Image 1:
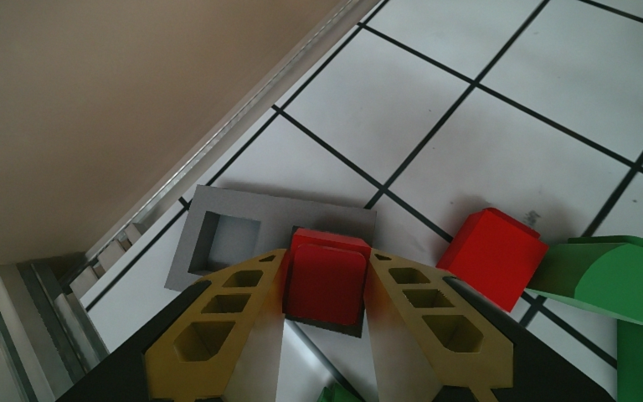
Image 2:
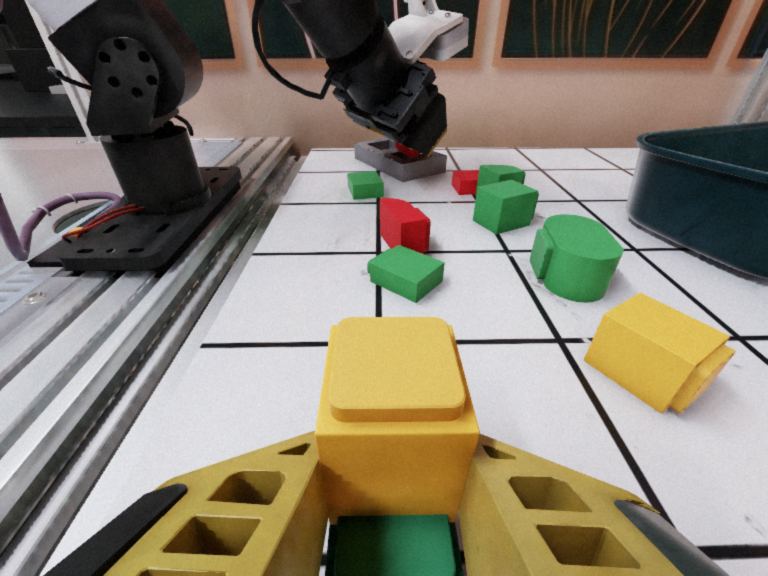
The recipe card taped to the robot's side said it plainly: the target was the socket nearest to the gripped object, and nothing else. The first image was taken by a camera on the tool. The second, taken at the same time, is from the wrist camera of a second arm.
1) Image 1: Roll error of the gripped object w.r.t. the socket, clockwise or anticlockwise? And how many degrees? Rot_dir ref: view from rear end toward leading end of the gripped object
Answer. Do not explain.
clockwise, 1 degree
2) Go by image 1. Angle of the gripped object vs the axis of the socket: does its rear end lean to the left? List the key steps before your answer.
Leading end at (324, 265)
20 mm back along its center line: (325, 281)
If it were straight, that would be at (318, 268)
The difference has a component of 7.1 px to the right
At about 2.52 px/mm, that's 7.1 / 2.52 = 2.8 mm
Its rear end leans asin(2.8 / 20) = 8° that way, so its leading end points to the left
So: no
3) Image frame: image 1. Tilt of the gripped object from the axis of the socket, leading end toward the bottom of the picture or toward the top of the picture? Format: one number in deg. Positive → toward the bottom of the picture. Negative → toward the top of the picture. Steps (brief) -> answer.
Leading end at (324, 265)
20 mm back along its center line: (325, 281)
If it were straight, that would be at (318, 268)
The difference has a component of 12.8 px toward the bottom of the picture
At about 2.7 px/mm, that's 12.8 / 2.7 = 4.7 mm
Its rear end leans asin(4.7 / 20) = 14° that way, so its leading end points toward the top of the picture
So: -14
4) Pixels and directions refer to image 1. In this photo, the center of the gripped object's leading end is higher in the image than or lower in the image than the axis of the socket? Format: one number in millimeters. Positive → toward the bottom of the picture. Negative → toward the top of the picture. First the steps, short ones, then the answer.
Leading end at (324, 265), socket at (318, 265)
Gap along the axis ≈ 7.9 mm
Pushed straight in, it lands at (326, 263)
Its miss has a component of 1.4 px toward the top of the picture
Scale that way ≈ 1.98 px/mm
Offset = 1.4 / 1.98 = 0.7 mm
So: -0.7
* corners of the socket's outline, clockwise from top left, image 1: (292, 225), (358, 236), (348, 310), (278, 294)
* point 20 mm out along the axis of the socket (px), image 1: (311, 268)
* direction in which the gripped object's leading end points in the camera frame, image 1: [-0.01, 0.00, 1.00]
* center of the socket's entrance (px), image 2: (410, 154)
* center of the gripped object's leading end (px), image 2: (414, 148)
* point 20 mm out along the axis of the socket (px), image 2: (411, 136)
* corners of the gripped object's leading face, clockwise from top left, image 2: (395, 147), (416, 138), (433, 149), (410, 158)
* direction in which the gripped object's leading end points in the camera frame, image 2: [0.08, 0.63, 0.77]
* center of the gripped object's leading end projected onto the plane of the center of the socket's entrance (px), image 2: (413, 155)
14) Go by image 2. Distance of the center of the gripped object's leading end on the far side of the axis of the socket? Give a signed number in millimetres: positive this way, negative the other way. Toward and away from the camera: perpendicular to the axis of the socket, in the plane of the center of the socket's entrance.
-2.3
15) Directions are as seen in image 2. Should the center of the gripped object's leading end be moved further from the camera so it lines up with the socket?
yes
